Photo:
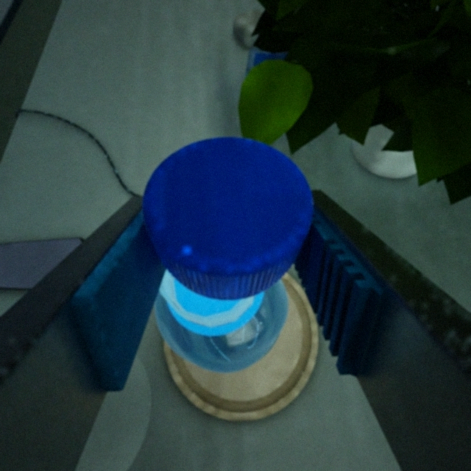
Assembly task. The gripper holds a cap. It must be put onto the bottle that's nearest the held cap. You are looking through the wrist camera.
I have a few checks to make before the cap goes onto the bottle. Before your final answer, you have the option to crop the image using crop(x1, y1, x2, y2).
crop(130, 140, 400, 410)
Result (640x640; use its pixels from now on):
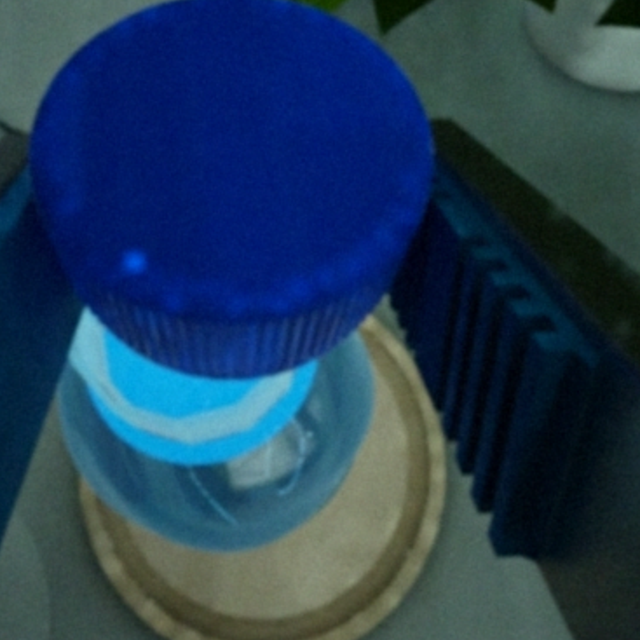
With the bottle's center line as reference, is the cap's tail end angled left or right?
right
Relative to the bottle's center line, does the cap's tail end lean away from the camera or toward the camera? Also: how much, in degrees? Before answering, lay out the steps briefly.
If it were straight, the cap would be seen about 26° from end-on
It's seen about 30° from end-on
Its tail end leans 30 - 26 = 4° away from the camera, so its bottom points toward the camera
=> away, 4 deg
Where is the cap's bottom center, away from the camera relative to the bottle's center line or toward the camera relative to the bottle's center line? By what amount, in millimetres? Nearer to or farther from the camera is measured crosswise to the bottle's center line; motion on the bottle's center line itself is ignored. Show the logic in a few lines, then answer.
Bottom at (232, 226), bottle at (183, 302)
Gap along the axis ≈ 15.4 mm
Pushed straight on, it lands at (239, 270)
Its miss has a component of 15.1 px away from the camera
Scale that way ≈ 6.31 px/mm
Offset = 15.1 / 6.31 = 2.4 mm
=> away, 2.4 mm
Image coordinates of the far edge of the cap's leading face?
(193, 108)
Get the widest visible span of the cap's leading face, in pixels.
320 px
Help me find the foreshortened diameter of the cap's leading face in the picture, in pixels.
277 px
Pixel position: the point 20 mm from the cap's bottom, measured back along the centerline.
(232, 126)
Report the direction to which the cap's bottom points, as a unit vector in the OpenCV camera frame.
[-0.02, 0.50, 0.87]
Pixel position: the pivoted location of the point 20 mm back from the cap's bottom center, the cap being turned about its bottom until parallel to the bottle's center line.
(218, 139)
